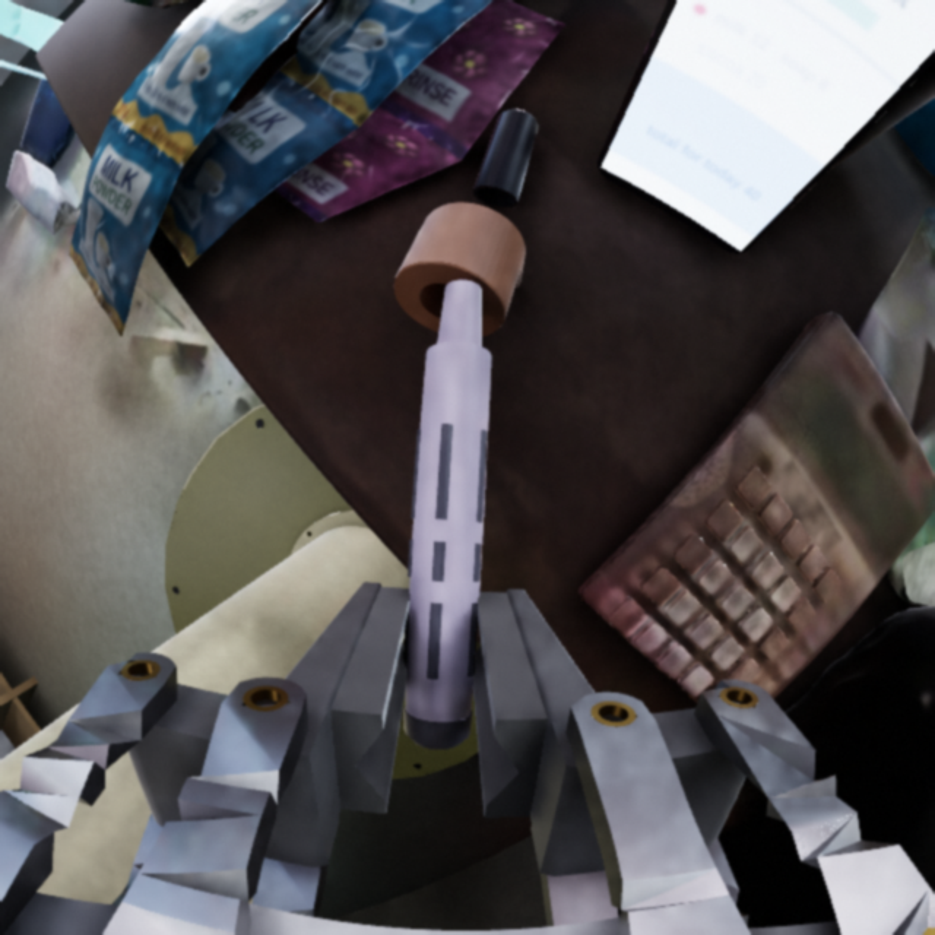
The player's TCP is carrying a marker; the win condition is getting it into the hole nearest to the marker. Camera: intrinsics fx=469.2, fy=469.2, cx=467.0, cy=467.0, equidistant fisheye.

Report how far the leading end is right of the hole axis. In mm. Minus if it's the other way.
2.6

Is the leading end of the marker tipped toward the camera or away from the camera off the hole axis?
toward

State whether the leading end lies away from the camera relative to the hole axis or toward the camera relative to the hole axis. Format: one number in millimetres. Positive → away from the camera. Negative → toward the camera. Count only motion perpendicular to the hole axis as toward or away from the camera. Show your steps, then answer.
Leading end at (463, 289), hole at (448, 303)
Gap along the axis ≈ 1.8 mm
Pushed straight in, it lands at (465, 284)
Its miss has a component of 24.2 px toward the camera
Scale that way ≈ 2.06 px/mm
Offset = 24.2 / 2.06 = 11.7 mm
Answer: -11.7

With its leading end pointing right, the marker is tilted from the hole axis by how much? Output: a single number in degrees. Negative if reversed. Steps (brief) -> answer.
Leading end at (463, 289)
50 mm back along its center line: (451, 468)
If it were straight, that would be at (402, 451)
The difference has a component of 53.8 px right
At about 4.18 px/mm, that's 53.8 / 4.18 = 12.9 mm
Its tail end leans asin(12.9 / 50) = 15° that way, so its leading end points left
Answer: -15

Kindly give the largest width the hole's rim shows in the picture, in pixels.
61 px

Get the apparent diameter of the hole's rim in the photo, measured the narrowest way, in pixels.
35 px

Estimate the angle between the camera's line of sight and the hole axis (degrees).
54°

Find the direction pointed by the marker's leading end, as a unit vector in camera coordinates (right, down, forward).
[0.06, -0.99, 0.15]

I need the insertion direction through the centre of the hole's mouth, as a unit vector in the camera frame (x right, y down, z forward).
[0.28, -0.91, 0.30]
